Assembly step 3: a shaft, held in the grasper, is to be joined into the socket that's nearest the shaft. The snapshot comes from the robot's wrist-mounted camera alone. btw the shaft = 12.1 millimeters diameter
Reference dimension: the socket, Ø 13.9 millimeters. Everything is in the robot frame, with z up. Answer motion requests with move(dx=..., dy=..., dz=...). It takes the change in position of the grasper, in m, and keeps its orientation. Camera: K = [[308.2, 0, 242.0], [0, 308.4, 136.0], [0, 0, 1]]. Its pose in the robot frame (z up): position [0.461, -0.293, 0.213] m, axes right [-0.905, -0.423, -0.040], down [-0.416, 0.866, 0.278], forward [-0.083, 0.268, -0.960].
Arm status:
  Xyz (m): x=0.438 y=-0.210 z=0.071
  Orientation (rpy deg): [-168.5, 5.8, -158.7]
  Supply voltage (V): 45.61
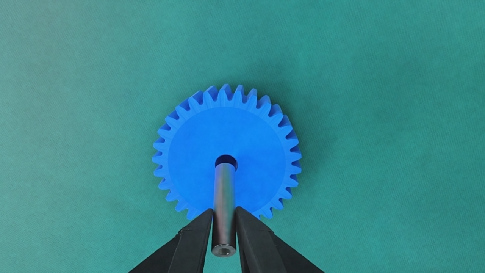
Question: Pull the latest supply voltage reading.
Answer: 45.61 V
